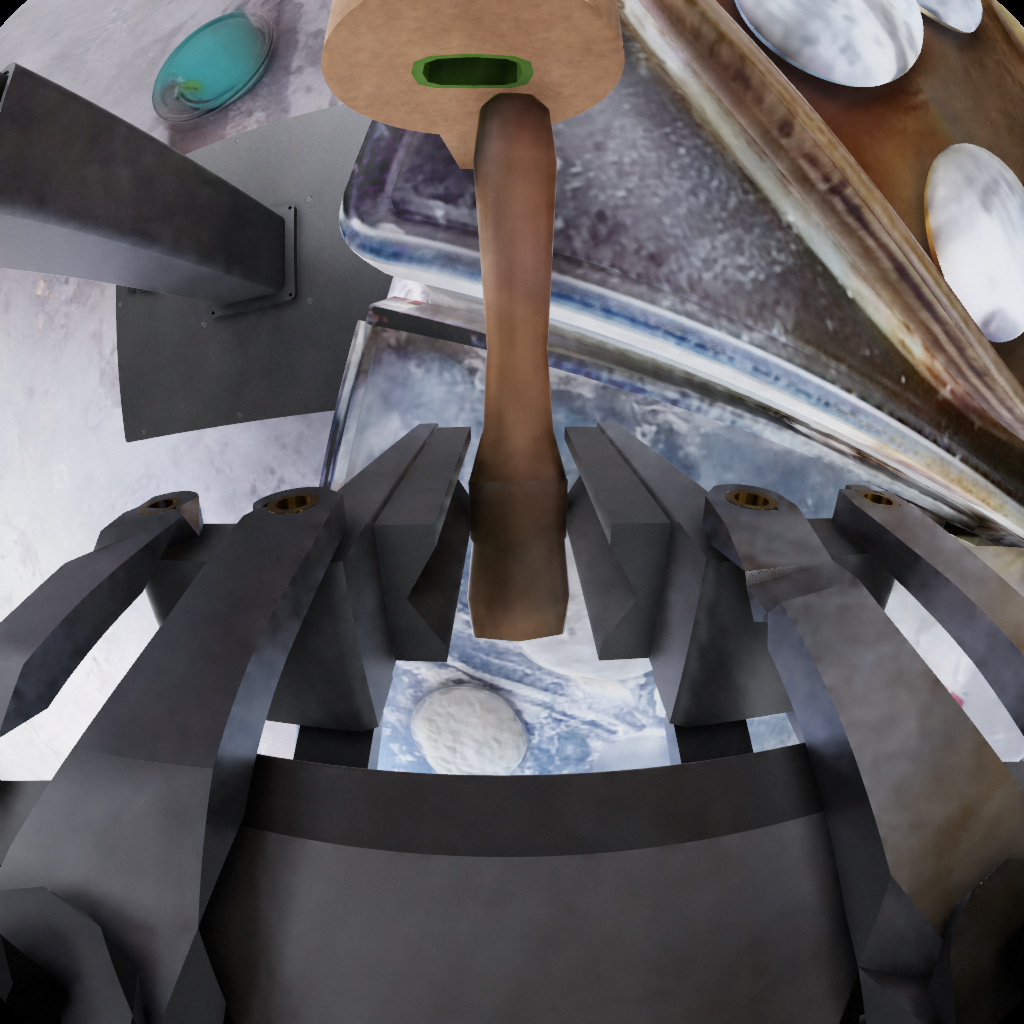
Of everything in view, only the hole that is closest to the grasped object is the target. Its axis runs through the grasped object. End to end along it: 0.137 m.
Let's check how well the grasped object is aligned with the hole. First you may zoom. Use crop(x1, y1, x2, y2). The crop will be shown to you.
crop(310, 0, 690, 380)
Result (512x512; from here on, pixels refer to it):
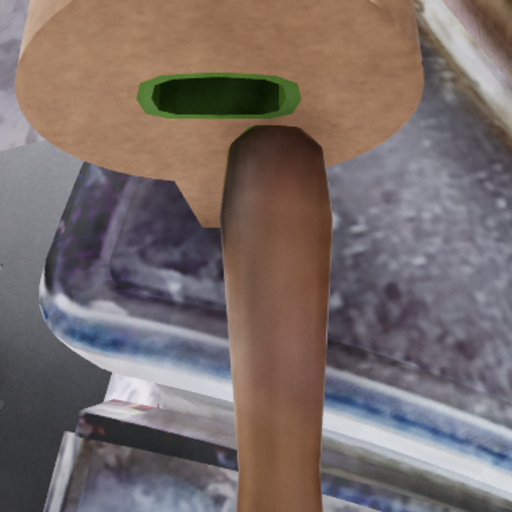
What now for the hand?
Tilt the grasped object's rear end 5° away from the viewer, pivoting on its leading end. Shift the grasped object 11 mm to the left. Then push it straight in.
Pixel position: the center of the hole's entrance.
[219, 96]
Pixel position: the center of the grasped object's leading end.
[275, 129]
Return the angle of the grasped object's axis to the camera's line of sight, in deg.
51°
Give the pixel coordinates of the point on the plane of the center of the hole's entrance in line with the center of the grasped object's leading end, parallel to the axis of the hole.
[274, 93]
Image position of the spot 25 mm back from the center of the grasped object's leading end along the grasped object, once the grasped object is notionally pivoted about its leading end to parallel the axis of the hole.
[277, 237]
